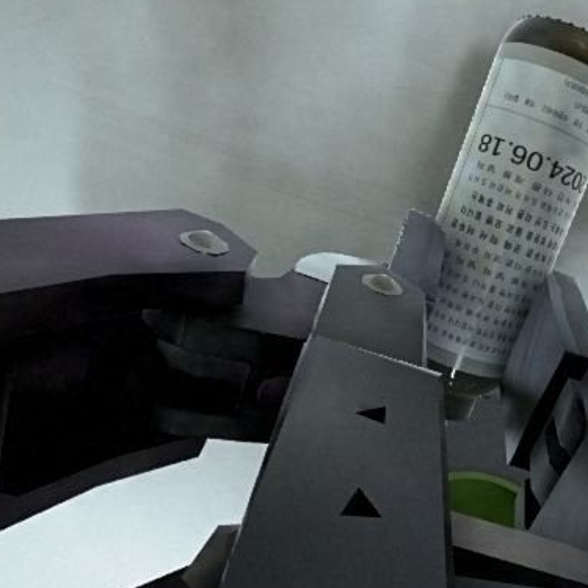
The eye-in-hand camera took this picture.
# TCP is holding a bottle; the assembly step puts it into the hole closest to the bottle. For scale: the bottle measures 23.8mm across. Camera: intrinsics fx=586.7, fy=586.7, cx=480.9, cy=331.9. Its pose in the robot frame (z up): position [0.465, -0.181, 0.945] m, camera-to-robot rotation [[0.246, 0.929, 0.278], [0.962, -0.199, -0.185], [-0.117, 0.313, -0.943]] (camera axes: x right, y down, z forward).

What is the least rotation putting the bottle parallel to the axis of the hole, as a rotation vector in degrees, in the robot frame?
[4, 7, 6]
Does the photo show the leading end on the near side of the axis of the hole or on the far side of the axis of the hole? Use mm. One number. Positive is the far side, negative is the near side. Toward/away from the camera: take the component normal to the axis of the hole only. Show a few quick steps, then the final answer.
Leading end at (432, 401), hole at (487, 515)
Gap along the axis ≈ 21.2 mm
Pushed straight in, it lands at (410, 487)
Its miss has a component of 4.5 px to the far side
Scale that way ≈ 2.87 px/mm
Offset = 4.5 / 2.87 = 1.6 mm
So: 1.6
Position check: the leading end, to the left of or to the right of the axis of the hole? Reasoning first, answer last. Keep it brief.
Leading end at (432, 401), hole at (487, 515)
Gap along the axis ≈ 21.2 mm
Pushed straight in, it lands at (410, 487)
Its miss has a component of 81.7 px left
Scale that way ≈ 4.72 px/mm
Offset = 81.7 / 4.72 = 17.3 mm
So: Left
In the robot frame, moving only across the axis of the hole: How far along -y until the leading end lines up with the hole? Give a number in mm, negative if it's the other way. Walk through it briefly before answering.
Move right ≈ 17.3 mm, along [0.49, 0.87, 0.00]
Move to the far side ≈ -1.6 mm, along [0.00, 0.00, -1.00]
y: 17.3 × 0.87 + -1.6 × 0.0 = 15.1 mm
So: -15.1
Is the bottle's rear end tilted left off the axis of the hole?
No
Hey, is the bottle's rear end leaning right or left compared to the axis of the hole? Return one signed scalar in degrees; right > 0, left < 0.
6
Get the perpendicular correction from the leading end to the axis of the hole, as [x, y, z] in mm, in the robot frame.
[8.5, 15.1, 1.6]
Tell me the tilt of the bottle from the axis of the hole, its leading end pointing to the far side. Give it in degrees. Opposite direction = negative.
-8
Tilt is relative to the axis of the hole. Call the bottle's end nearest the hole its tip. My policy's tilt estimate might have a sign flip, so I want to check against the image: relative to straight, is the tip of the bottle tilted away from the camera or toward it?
The tip is tilted toward the camera.
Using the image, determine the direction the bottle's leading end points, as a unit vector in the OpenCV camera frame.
[-0.36, 0.91, 0.20]
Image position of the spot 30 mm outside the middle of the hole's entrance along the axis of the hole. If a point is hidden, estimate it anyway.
(527, 390)
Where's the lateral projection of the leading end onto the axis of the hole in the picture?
(514, 429)
